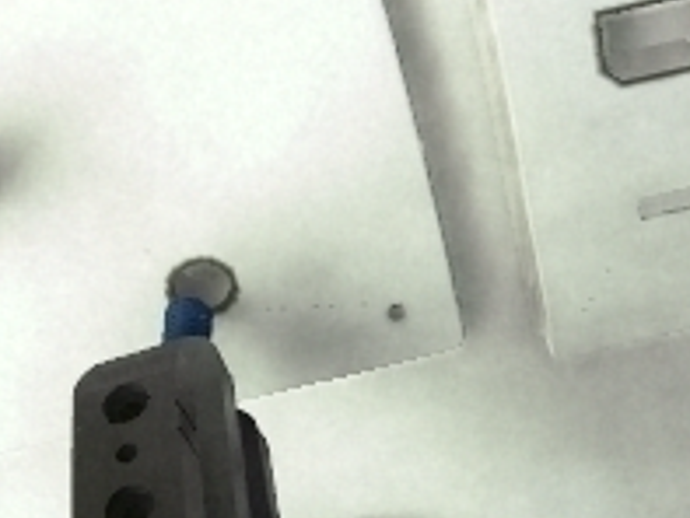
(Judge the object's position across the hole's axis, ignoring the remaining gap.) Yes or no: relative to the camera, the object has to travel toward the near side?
Yes
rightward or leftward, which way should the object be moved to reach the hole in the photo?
rightward
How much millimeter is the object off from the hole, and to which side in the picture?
1.7 mm to the left
